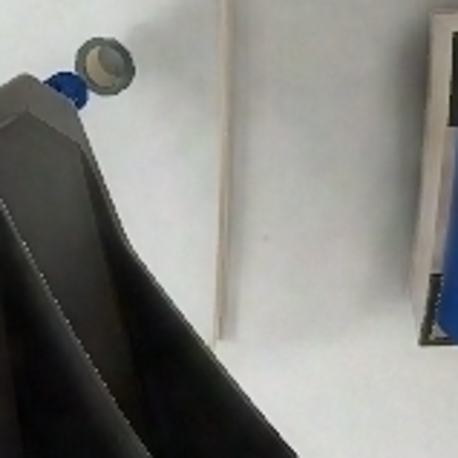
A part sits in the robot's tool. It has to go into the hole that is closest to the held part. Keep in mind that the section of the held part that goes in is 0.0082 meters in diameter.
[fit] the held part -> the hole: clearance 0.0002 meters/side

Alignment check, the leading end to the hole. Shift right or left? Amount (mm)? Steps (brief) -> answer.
Leading end at (67, 91), hole at (104, 67)
Gap along the axis ≈ 16.5 mm
Pushed straight in, it lands at (94, 72)
Its miss has a component of 9.6 px left
Scale that way ≈ 4.67 px/mm
Offset = 9.6 / 4.67 = 2.1 mm
Final answer: Right, 2.1 mm
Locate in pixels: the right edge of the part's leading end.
(89, 93)
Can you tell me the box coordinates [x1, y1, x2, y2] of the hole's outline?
[83, 46, 125, 87]
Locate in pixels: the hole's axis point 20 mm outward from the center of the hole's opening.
(72, 91)
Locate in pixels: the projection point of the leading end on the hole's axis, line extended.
(78, 86)
